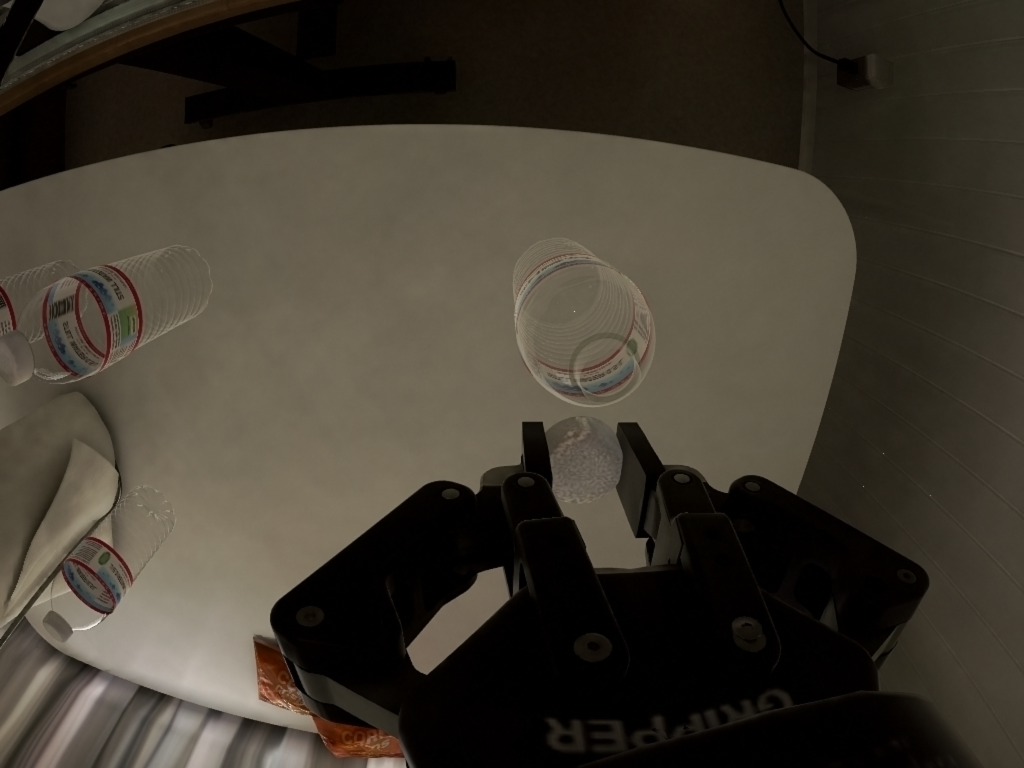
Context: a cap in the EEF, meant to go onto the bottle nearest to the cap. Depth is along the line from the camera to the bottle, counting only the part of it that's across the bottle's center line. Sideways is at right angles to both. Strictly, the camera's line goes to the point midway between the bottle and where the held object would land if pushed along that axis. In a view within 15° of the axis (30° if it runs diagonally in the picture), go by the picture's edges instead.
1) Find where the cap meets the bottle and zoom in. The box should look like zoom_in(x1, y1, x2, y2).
zoom_in(400, 290, 670, 560)
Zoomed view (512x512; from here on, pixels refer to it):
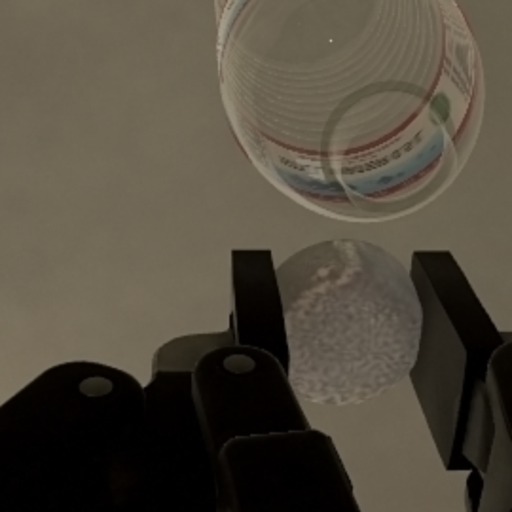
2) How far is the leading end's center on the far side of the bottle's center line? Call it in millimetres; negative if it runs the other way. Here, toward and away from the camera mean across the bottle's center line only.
13.5
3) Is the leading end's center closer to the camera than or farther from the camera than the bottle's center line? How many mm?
Farther, 13.5 mm
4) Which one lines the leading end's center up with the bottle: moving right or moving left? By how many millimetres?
Right, 19.9 mm
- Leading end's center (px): x=337, y=308
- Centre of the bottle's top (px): x=399, y=168
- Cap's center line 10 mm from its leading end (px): x=345, y=338
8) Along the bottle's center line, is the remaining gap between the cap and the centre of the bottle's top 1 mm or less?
No
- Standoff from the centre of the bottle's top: 16.8 mm
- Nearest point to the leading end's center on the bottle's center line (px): x=419, y=204
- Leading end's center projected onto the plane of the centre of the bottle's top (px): x=325, y=265
